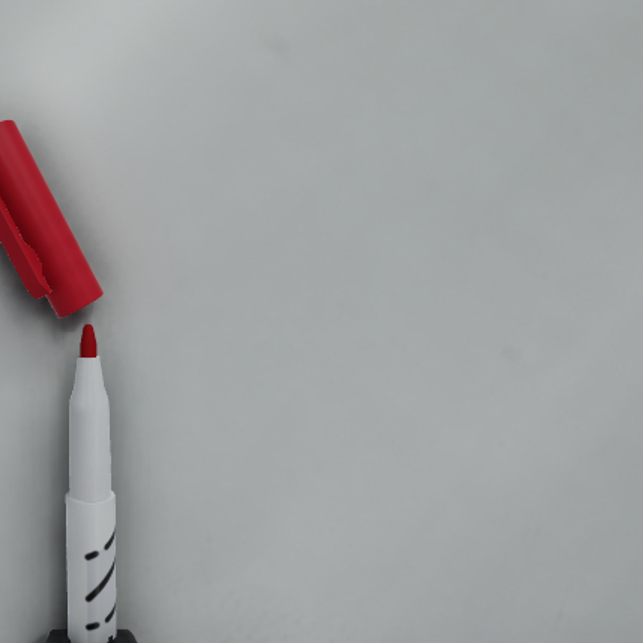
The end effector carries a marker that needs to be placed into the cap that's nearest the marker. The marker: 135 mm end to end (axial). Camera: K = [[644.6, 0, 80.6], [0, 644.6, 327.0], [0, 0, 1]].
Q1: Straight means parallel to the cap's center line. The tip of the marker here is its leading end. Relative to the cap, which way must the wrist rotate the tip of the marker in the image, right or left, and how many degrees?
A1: Left, 28 degrees

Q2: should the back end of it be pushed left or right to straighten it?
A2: right

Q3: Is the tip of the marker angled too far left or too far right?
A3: Too far right
